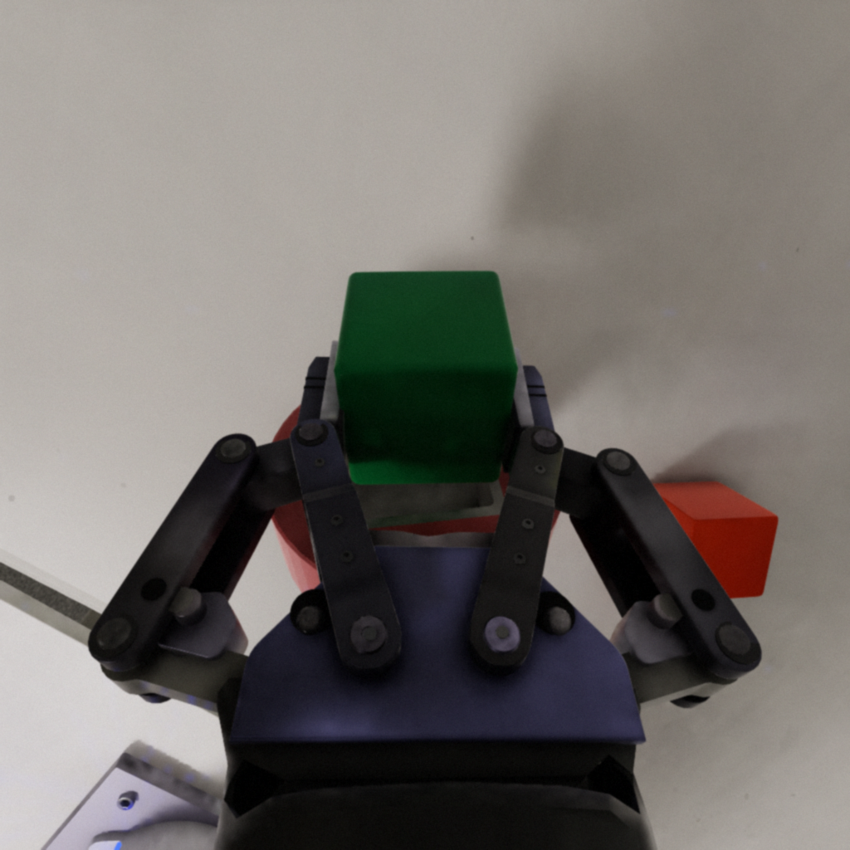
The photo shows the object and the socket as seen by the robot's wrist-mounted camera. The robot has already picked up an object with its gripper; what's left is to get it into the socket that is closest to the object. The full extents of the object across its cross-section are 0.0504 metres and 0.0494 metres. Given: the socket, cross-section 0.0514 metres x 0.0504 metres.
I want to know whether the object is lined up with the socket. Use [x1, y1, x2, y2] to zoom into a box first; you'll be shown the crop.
[280, 210, 620, 550]
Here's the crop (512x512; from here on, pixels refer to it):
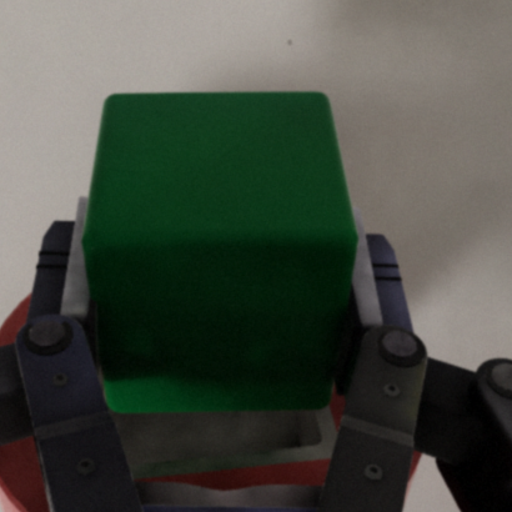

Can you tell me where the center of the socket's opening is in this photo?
[203, 371]

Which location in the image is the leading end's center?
[217, 332]

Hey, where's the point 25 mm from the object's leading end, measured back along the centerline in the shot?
[217, 253]

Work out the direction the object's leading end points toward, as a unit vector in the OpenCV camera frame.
[0.00, 0.69, 0.72]

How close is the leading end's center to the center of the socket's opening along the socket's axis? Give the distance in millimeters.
13.1 mm

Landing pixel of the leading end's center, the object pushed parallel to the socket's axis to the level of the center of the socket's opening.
[216, 368]

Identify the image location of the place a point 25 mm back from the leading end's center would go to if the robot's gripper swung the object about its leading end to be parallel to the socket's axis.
[219, 253]

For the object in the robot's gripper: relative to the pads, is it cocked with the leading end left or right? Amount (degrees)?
3° right

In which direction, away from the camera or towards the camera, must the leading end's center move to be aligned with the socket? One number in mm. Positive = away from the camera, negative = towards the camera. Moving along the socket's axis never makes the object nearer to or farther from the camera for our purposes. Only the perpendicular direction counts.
-1.3

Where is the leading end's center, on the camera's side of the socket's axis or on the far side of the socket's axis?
far side

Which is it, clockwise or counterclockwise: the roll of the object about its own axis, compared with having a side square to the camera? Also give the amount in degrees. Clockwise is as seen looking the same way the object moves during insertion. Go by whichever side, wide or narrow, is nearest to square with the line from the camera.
1° counterclockwise

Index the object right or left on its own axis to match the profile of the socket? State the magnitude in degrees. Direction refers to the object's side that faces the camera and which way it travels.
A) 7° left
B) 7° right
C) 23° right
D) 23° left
B

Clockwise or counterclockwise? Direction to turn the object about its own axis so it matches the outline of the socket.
counterclockwise

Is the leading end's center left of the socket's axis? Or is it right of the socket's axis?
right

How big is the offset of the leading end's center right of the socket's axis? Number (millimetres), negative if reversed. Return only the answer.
+3.2

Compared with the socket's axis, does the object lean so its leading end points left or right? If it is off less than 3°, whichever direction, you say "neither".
neither

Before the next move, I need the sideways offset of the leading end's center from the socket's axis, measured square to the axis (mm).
3.5
